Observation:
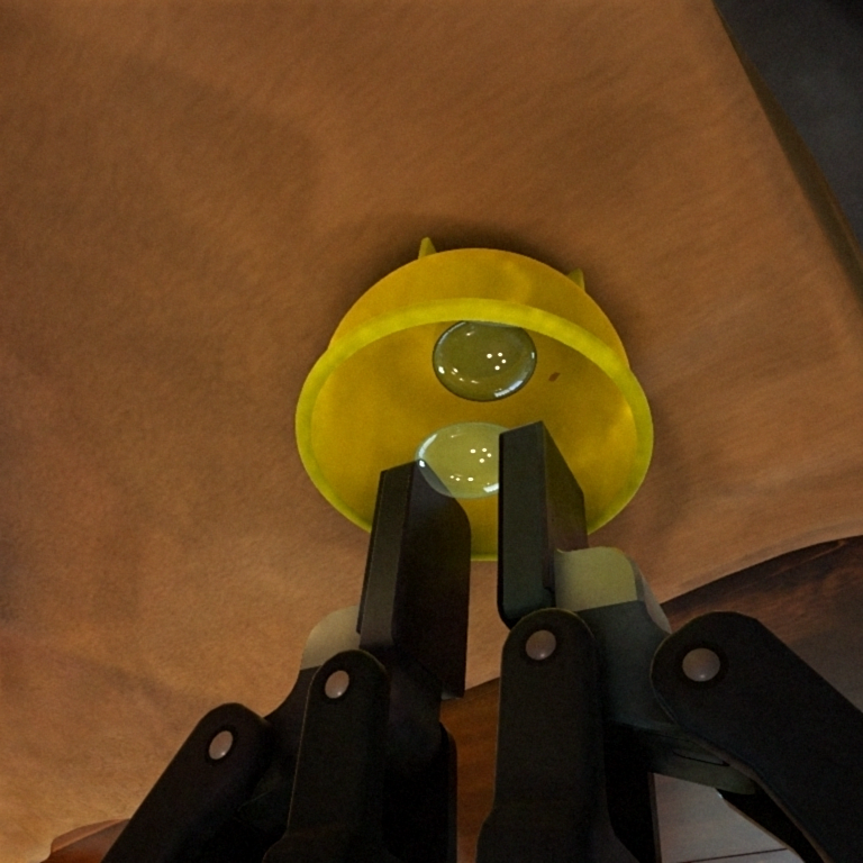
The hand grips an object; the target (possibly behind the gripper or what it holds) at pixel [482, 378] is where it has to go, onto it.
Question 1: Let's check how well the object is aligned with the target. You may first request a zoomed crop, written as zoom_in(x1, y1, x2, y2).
zoom_in(350, 310, 590, 550)
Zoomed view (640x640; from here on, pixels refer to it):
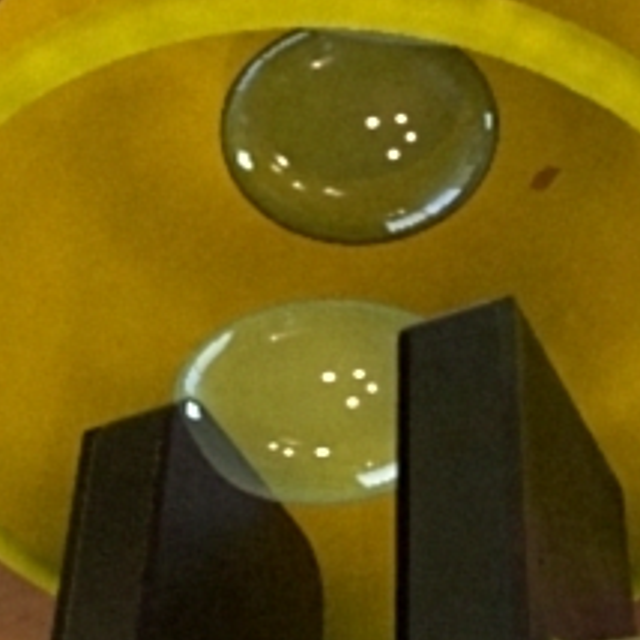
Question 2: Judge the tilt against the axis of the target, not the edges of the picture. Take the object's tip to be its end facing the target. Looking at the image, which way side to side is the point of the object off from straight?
Left
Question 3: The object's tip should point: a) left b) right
b
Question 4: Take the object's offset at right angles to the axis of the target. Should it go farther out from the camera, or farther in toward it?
Farther in toward the camera, 4.3 mm.
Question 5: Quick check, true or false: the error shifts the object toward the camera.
False
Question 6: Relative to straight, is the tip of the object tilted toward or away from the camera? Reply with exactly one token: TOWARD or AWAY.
TOWARD
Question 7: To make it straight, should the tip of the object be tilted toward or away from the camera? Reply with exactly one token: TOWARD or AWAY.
AWAY
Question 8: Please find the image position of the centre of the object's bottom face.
(323, 368)
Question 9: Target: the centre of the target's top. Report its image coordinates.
(354, 183)
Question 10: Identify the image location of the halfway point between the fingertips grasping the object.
(358, 453)
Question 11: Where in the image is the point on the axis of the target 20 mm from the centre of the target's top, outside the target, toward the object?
(343, 383)
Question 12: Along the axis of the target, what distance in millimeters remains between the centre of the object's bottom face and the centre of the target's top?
14.5 mm
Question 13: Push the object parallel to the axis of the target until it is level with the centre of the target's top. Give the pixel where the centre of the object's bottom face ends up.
(333, 228)
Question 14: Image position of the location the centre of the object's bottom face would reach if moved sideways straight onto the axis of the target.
(346, 324)
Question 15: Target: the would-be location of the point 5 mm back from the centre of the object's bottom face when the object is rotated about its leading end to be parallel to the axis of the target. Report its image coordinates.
(320, 422)
